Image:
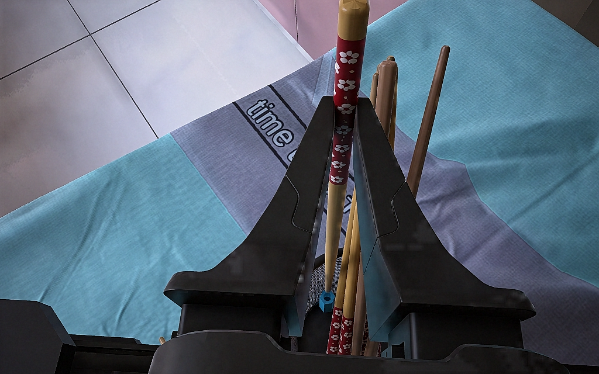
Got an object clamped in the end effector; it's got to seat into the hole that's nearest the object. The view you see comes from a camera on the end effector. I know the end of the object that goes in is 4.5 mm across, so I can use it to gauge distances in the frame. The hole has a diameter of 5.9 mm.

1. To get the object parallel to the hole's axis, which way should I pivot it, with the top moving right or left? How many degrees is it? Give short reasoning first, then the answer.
Leading end at (327, 290)
50 mm back along its center line: (330, 265)
If it were straight, that would be at (329, 271)
The difference has a component of 1.1 px right
At about 1.68 px/mm, that's 1.1 / 1.68 = 0.7 mm
Its top leans asin(0.7 / 50) = 1° that way, so its leading end points left
So: left, 1°

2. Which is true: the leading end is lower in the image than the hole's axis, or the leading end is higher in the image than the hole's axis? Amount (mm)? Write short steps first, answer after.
Leading end at (327, 290), hole at (327, 296)
Gap along the axis ≈ 18.1 mm
Pushed straight in, it lands at (327, 296)
Its miss has a component of 0.7 px toward the top of the picture
Scale that way ≈ 1.38 px/mm
Offset = 0.7 / 1.38 = 0.5 mm
So: higher, 0.5 mm

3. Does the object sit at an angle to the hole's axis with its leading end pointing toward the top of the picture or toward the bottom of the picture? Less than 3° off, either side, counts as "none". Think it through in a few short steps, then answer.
Leading end at (327, 290)
50 mm back along its center line: (330, 265)
If it were straight, that would be at (329, 271)
The difference has a component of 5.9 px toward the top of the picture
At about 1.64 px/mm, that's 5.9 / 1.64 = 3.6 mm
Its top leans asin(3.6 / 50) = 4° that way, so its leading end points toward the bottom of the picture
So: down

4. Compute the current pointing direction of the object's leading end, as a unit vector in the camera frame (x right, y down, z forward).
[0.03, 0.49, 0.87]

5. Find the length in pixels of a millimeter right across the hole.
1.4

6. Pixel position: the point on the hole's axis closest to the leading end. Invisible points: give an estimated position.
(327, 291)
